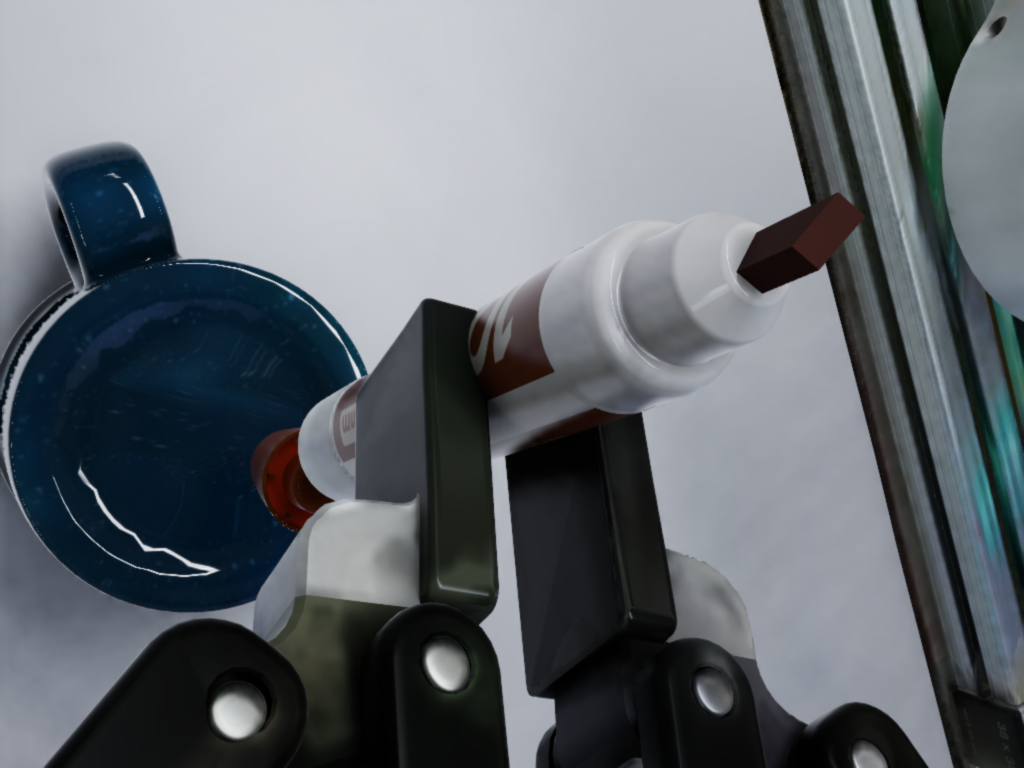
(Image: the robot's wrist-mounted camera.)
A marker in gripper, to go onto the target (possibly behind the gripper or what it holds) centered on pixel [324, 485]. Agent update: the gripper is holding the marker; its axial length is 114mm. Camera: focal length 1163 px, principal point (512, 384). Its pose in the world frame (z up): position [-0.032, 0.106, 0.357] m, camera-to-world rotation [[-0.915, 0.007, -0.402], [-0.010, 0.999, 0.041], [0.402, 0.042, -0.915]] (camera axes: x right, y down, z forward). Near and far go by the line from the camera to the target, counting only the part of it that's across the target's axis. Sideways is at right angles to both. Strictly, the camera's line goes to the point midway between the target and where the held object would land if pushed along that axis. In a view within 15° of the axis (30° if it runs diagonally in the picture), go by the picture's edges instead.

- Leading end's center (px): (351, 448)
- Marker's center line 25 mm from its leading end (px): (409, 422)
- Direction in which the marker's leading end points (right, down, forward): [-0.45, 0.20, 0.87]
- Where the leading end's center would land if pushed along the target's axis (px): (334, 442)
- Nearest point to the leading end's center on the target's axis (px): (341, 493)
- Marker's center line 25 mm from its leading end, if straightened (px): (400, 464)
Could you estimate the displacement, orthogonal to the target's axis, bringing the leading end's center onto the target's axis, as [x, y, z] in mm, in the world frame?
[1.6, 7.3, 0.0]
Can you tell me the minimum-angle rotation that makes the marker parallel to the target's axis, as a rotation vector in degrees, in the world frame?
[-14, 3, 0]
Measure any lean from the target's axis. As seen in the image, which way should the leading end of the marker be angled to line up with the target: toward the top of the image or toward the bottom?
top
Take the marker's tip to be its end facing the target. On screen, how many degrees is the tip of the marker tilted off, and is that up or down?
14°, down
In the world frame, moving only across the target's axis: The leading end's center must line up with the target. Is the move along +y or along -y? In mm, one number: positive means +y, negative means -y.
7.3
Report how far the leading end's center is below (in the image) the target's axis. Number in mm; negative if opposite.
-7.3
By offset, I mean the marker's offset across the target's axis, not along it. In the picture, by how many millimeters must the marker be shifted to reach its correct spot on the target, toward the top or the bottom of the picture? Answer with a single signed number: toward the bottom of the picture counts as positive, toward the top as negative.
+7.3 mm
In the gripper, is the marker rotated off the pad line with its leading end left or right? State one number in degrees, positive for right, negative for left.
0
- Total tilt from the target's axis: 14 degrees
